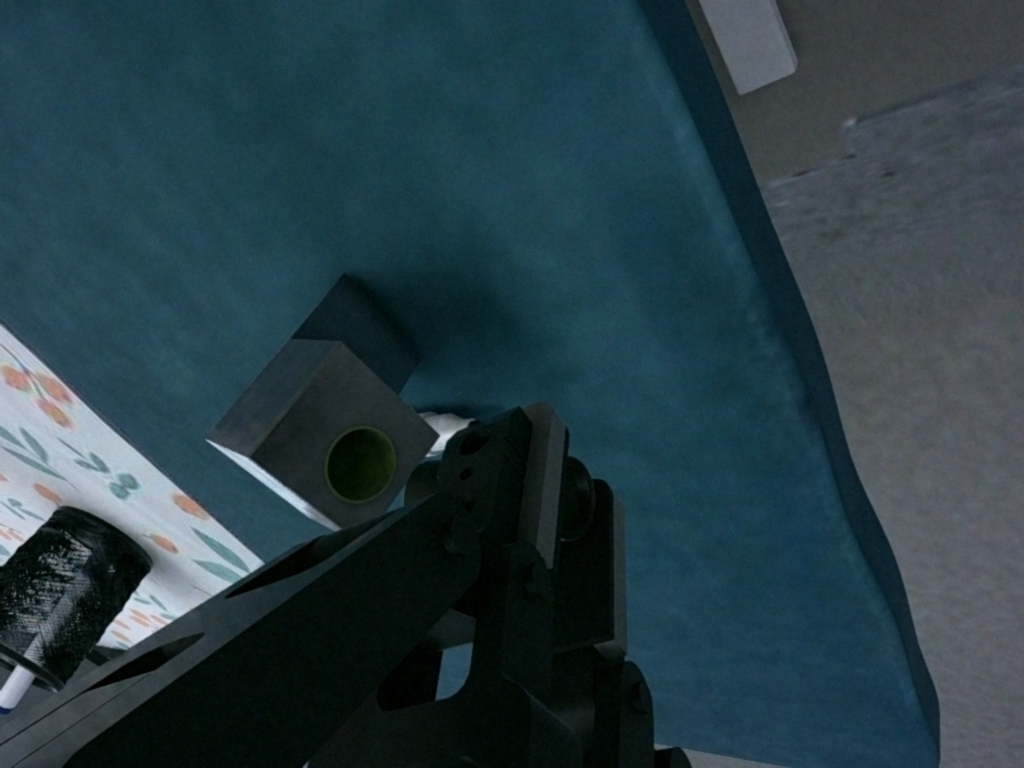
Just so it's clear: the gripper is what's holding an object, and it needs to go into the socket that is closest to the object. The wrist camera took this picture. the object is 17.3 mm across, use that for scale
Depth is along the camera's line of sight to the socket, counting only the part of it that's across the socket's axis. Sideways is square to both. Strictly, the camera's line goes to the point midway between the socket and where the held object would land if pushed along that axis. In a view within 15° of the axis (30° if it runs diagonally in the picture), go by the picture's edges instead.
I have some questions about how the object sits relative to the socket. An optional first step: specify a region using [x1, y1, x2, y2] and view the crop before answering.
[240, 310, 660, 730]
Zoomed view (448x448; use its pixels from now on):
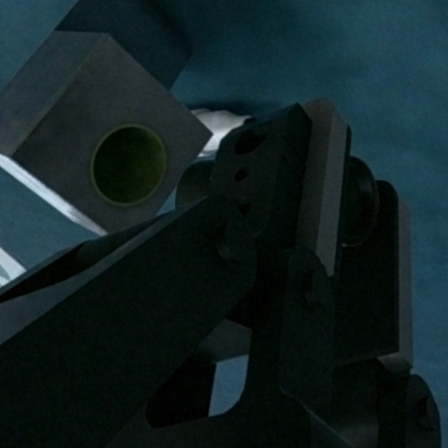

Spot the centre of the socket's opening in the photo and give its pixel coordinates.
x=129, y=165

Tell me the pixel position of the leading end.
x=205, y=201

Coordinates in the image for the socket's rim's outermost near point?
x=96, y=153

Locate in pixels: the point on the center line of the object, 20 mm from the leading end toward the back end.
x=274, y=200

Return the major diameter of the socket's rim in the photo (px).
78

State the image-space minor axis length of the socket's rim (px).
68

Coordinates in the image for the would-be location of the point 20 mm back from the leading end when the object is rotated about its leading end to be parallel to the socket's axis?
x=260, y=221

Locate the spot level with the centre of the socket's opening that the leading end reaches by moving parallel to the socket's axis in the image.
x=128, y=173

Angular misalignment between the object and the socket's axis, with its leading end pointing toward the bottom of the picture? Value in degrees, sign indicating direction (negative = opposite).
13.1

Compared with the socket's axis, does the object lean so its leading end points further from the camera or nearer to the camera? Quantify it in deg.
6.0 degrees nearer

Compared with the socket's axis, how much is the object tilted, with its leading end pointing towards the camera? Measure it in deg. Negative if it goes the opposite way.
6.0

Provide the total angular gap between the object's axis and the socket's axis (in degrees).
14.4
